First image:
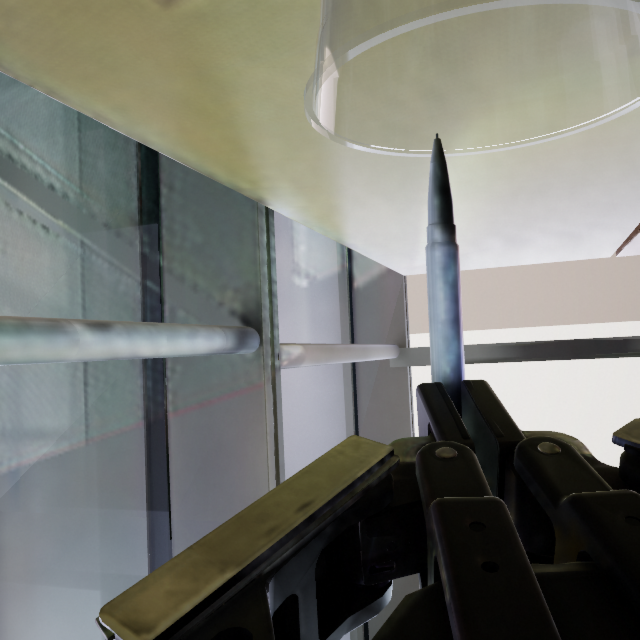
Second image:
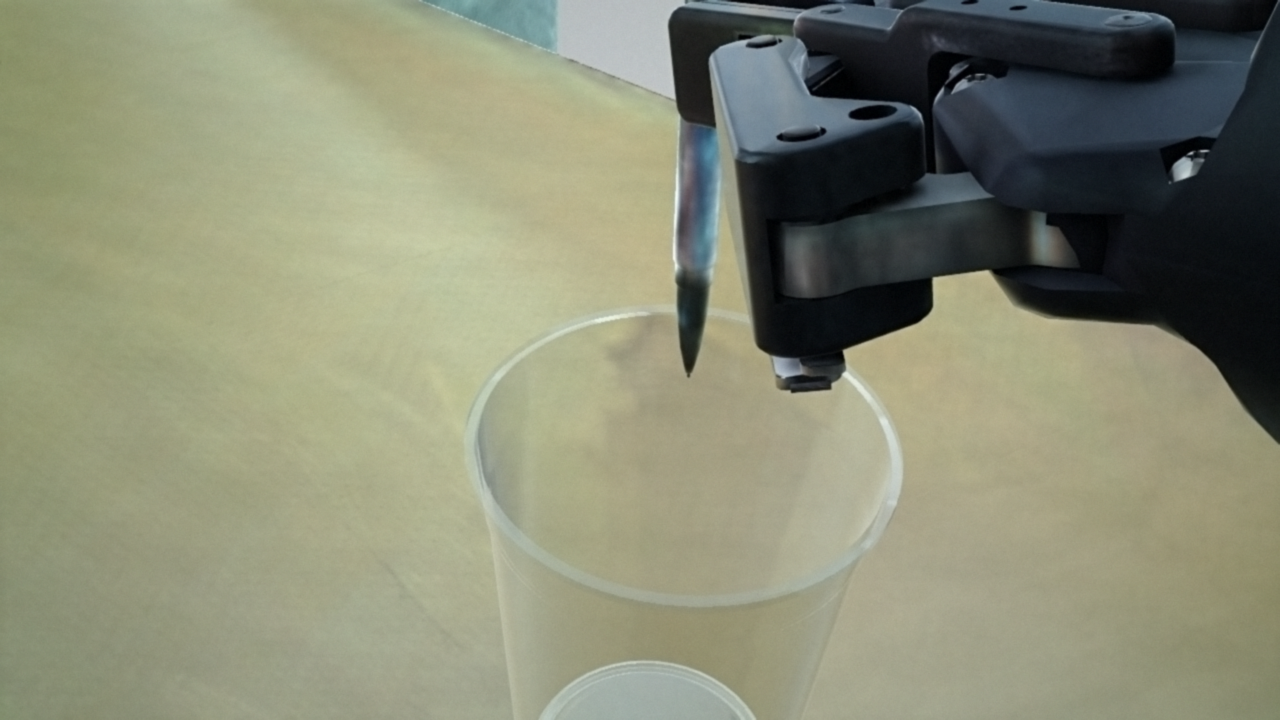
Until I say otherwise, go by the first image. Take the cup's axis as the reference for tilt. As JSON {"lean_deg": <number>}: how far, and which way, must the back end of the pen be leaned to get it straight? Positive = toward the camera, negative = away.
{"lean_deg": 3}

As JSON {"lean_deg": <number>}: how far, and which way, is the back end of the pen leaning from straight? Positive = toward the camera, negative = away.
{"lean_deg": -3}

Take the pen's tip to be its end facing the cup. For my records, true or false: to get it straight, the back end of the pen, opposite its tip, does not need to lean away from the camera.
True

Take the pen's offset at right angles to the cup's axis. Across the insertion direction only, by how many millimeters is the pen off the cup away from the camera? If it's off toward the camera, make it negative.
+8.8 mm

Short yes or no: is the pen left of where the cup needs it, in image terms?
Yes

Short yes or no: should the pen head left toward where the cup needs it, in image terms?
No

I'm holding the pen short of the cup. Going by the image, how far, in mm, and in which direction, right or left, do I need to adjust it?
12.5 mm, right
